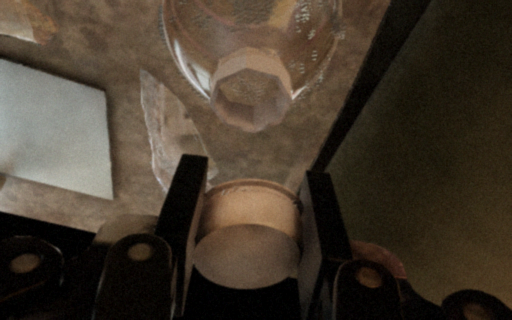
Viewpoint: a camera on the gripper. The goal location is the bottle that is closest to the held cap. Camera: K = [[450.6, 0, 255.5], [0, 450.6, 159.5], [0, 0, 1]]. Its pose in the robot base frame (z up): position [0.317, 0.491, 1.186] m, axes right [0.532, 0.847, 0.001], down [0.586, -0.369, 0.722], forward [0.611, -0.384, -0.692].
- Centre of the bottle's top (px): (250, 102)
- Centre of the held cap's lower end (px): (249, 217)
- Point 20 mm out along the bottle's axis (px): (249, 149)
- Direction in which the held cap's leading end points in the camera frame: [-0.02, -0.65, 0.76]
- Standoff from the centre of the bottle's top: 3.25 cm
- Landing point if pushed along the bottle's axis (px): (250, 135)
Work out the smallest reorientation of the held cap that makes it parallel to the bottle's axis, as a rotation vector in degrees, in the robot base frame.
[4, 4, 0]
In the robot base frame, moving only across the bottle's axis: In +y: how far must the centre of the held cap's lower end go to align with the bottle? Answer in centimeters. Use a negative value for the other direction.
0.73
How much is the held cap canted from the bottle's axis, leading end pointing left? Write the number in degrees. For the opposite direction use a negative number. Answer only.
1.0
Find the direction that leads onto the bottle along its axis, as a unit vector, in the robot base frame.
[0.00, 0.00, -1.00]
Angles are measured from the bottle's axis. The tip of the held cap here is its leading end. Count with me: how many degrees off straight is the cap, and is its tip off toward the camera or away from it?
5.4 degrees, away from the camera.
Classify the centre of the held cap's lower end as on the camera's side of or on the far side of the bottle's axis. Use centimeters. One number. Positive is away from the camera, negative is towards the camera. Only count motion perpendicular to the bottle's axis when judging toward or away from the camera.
1.37
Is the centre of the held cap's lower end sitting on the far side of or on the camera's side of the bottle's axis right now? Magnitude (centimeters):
Far side, 1.37 cm
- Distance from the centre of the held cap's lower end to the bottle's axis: 1.37 cm
